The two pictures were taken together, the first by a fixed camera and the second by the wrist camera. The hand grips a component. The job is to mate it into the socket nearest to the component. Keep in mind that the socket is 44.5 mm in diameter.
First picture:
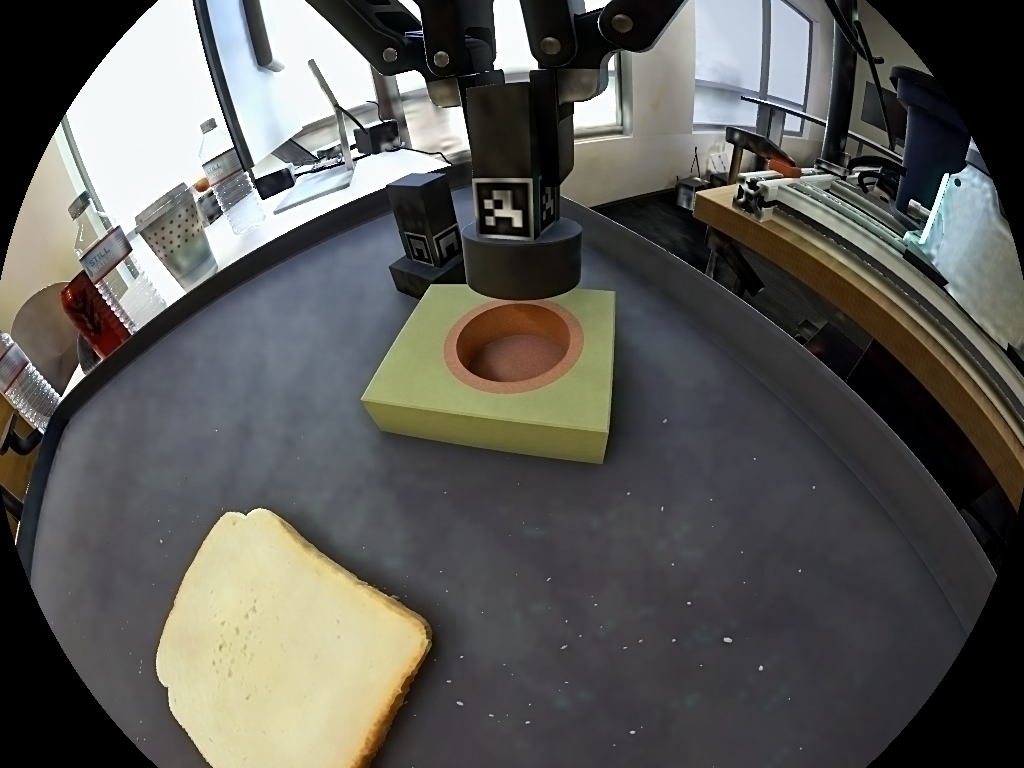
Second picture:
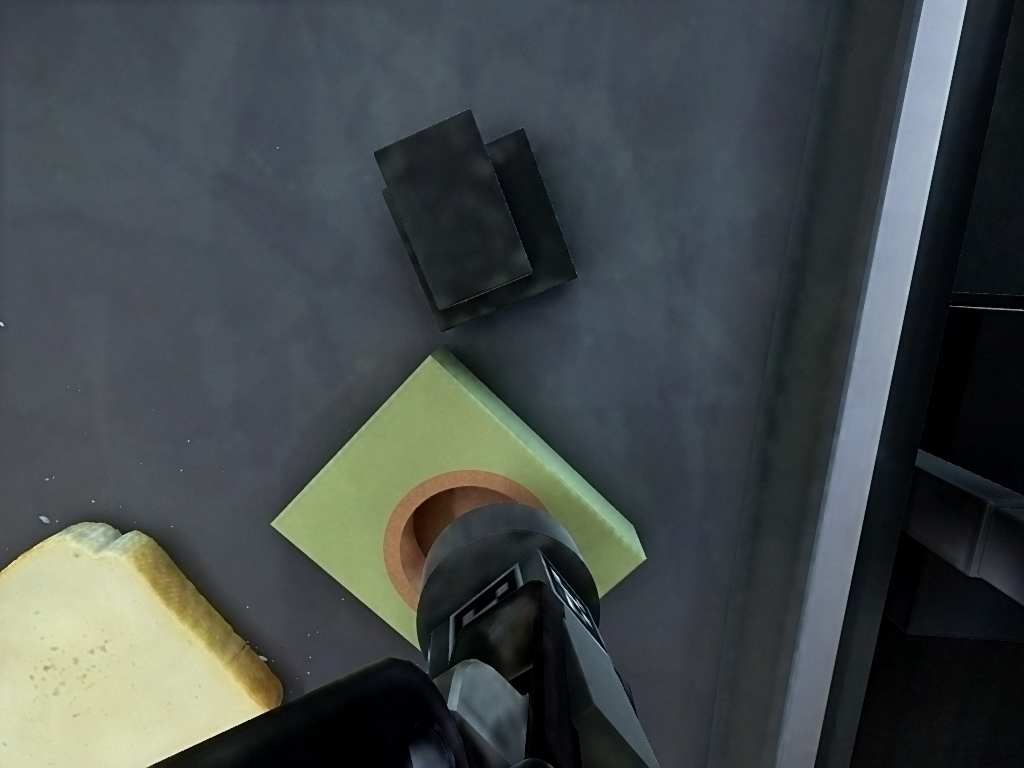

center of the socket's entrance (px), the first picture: [512, 338]
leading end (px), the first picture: [523, 275]
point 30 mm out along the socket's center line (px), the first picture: [502, 272]
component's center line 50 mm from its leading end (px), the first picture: [518, 137]
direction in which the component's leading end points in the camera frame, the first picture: [0.04, 0.77, 0.64]
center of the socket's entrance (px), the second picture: [471, 554]
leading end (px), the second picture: [503, 579]
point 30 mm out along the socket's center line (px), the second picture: [457, 618]
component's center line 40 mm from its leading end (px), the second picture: [522, 684]
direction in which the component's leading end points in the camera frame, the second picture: [-0.11, -0.10, 0.99]
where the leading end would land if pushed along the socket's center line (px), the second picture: [506, 538]
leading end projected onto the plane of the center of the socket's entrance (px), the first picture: [528, 320]

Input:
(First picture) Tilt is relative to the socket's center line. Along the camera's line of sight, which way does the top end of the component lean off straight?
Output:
Away from the camera

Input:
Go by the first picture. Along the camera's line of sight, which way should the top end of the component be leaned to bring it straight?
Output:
Toward the camera

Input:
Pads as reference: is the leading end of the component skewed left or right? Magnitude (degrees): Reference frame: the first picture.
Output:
right, 1 degree

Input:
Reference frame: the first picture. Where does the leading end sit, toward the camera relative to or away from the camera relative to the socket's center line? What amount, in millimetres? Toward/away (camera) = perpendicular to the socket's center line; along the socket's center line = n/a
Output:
away, 9.8 mm
